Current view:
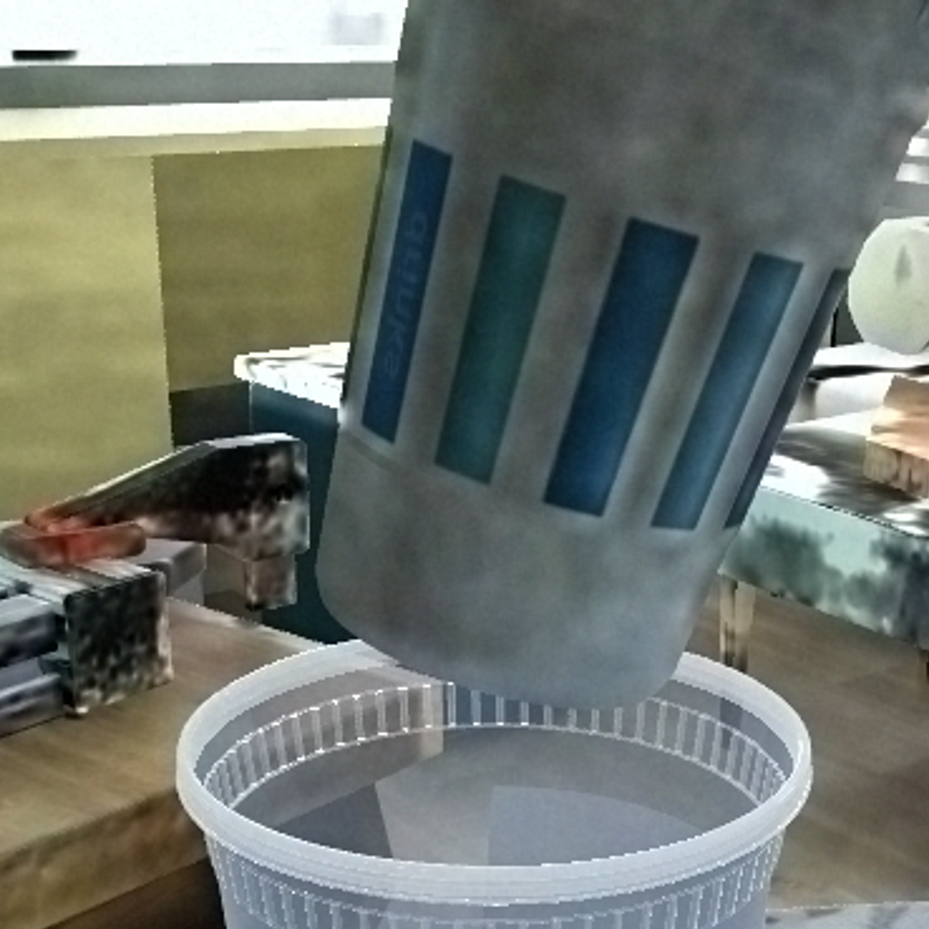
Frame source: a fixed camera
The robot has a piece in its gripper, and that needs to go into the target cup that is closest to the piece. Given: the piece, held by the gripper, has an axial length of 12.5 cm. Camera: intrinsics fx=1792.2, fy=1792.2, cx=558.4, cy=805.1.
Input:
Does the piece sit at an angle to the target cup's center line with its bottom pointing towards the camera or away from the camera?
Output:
Towards

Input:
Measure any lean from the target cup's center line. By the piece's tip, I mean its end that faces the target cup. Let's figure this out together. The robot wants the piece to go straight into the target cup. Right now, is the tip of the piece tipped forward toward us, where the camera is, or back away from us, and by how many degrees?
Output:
Forward toward us, 2 degrees.

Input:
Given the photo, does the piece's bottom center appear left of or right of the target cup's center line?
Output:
Left

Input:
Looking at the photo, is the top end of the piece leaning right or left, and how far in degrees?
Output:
Right, 16°

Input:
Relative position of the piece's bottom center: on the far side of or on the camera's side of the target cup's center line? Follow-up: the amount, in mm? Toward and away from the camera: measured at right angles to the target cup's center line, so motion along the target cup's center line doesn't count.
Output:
Far side, 5.9 mm
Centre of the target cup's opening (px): [495, 731]
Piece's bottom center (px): [489, 638]
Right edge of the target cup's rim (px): [795, 733]
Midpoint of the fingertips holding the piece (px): [665, 191]
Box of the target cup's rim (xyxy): [188, 632, 794, 865]
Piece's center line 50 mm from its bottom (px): [569, 374]
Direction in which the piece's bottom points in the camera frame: [-0.29, 0.88, 0.36]
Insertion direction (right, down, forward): [-0.02, 0.91, 0.42]
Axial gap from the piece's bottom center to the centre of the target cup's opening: 16.1 mm
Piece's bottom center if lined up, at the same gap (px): [495, 649]
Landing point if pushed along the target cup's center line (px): [489, 719]
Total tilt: 16 degrees
